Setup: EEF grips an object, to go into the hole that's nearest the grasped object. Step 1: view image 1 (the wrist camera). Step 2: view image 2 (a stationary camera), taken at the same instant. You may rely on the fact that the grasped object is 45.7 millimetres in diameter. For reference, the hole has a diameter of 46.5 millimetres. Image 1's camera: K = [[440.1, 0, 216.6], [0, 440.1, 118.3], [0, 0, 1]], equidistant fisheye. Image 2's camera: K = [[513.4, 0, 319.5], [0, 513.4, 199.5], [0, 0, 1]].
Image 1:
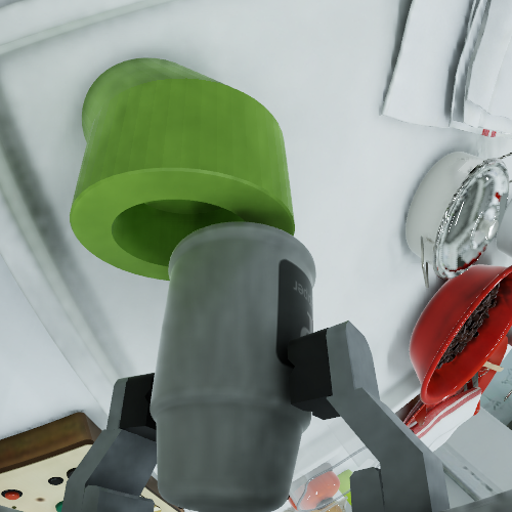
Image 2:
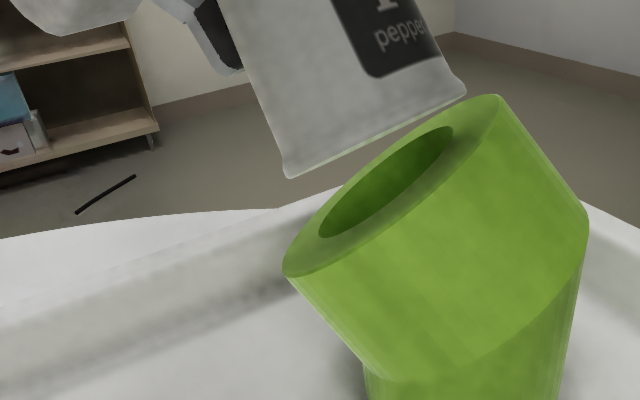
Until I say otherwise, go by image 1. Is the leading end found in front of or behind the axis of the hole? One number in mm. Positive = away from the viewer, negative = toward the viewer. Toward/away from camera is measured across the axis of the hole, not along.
-1.4

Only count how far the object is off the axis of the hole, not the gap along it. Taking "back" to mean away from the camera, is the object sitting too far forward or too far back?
too far forward

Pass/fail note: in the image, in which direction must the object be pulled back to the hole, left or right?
Left

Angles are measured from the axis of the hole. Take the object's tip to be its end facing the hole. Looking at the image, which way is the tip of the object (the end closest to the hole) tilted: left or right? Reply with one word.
right

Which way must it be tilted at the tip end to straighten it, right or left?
left

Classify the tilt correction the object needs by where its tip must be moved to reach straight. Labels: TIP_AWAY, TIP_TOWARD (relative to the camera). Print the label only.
TIP_TOWARD

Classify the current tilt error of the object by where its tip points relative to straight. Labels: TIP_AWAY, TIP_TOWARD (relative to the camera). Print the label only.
TIP_AWAY
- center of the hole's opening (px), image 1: (181, 238)
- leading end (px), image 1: (242, 273)
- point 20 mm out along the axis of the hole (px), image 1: (178, 294)
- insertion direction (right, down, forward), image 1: [0.00, -0.71, 0.70]
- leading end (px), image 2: (375, 138)
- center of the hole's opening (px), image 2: (382, 180)
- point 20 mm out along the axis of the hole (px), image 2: (336, 125)
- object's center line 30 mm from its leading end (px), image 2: (320, 21)
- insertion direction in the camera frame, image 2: [0.64, 0.75, 0.16]
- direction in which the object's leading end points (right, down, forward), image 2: [0.43, 0.90, 0.04]
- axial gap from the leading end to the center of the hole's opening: 13.1 mm
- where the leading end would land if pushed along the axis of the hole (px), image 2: (409, 180)
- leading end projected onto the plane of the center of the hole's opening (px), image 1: (241, 237)

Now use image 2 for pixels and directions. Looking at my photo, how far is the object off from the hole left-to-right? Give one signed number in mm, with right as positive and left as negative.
+5.4 mm
